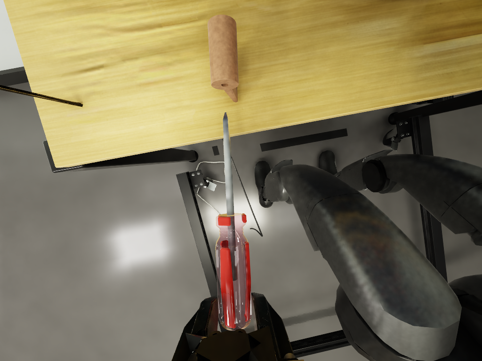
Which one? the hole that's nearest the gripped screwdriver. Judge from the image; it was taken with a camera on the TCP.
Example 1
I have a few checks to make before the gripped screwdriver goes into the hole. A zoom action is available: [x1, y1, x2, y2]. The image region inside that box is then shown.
[180, 60, 280, 160]
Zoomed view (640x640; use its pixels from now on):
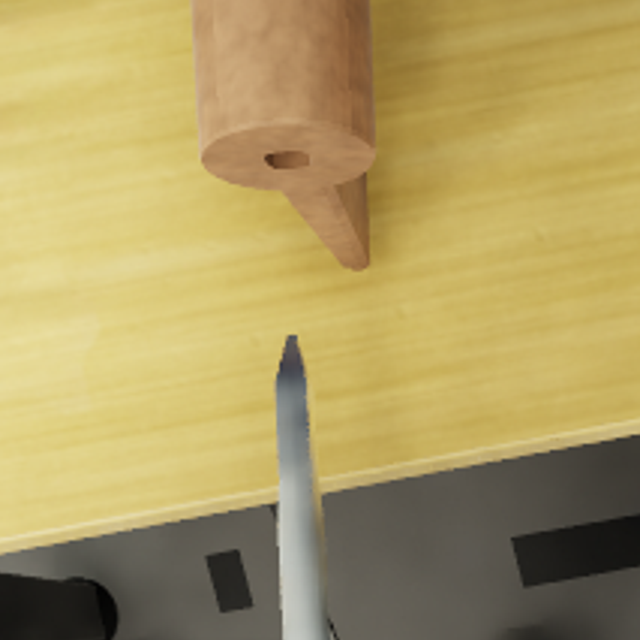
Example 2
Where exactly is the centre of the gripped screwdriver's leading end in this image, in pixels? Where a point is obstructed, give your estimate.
(291,336)
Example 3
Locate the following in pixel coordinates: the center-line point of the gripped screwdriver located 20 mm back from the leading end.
(299,497)
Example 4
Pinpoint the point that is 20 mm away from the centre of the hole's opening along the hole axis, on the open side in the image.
(296,331)
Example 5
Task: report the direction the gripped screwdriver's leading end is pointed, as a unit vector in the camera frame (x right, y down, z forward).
[-0.05, -1.00, 0.05]
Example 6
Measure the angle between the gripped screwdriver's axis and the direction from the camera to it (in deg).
68
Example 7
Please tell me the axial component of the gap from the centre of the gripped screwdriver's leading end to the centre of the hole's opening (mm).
21
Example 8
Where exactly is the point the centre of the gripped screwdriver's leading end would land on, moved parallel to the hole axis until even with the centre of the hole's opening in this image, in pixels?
(283,160)
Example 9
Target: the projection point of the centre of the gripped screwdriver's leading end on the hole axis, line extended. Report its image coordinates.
(296,336)
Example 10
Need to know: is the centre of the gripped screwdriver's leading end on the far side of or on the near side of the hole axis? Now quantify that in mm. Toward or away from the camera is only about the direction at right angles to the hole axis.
0 mm
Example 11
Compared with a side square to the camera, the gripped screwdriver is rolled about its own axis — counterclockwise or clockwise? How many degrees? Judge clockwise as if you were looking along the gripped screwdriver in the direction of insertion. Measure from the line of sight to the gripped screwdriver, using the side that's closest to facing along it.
Can't tell exactly from this view: probably between 16 degrees clockwise and 19 degrees counterclockwise. A closer look or another angle would help.
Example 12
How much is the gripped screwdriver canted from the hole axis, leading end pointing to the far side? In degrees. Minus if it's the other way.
+10
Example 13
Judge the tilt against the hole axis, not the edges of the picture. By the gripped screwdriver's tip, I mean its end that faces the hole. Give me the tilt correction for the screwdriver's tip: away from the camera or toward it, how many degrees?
Toward the camera, 10°
